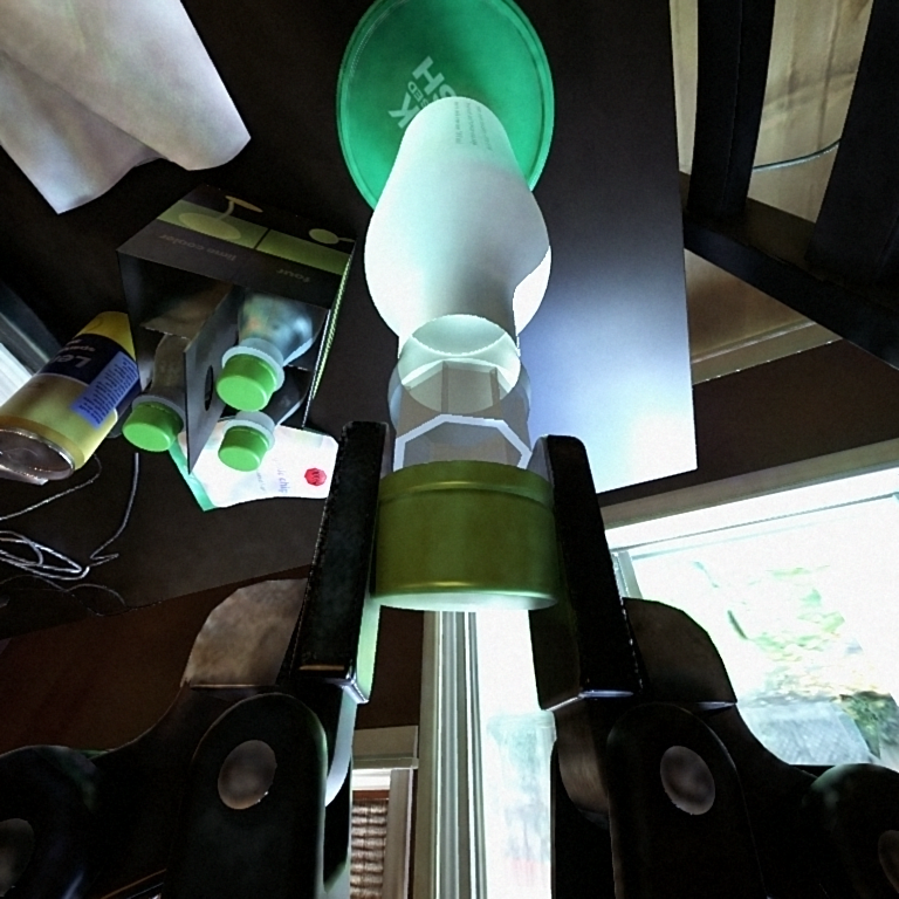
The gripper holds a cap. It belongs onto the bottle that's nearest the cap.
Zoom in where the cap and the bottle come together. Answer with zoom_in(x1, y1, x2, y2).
zoom_in(310, 340, 640, 670)
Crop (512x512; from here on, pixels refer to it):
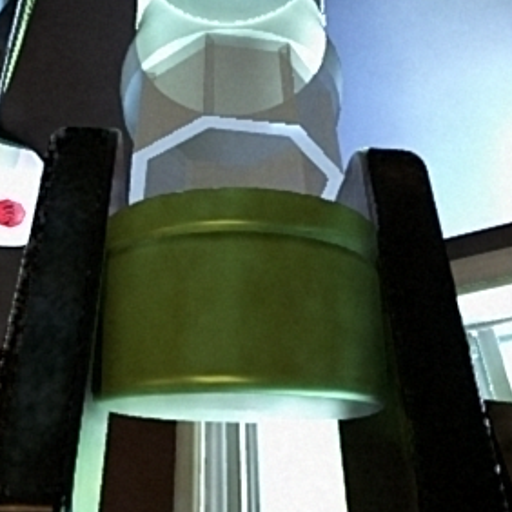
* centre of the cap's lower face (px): (237, 241)
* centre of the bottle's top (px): (233, 194)
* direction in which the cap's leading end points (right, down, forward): [0.02, -0.90, 0.43]
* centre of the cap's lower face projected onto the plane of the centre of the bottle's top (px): (236, 211)
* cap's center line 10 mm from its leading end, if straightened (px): (239, 332)
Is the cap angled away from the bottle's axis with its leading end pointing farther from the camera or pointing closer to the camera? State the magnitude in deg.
16.0 degrees closer
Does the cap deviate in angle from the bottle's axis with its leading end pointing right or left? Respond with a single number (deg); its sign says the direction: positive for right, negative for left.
+1.4
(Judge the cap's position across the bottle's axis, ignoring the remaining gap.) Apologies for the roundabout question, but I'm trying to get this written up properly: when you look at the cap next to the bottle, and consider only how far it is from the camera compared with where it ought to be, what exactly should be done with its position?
Move it closer to the camera
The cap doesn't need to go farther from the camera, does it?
No, it doesn't.
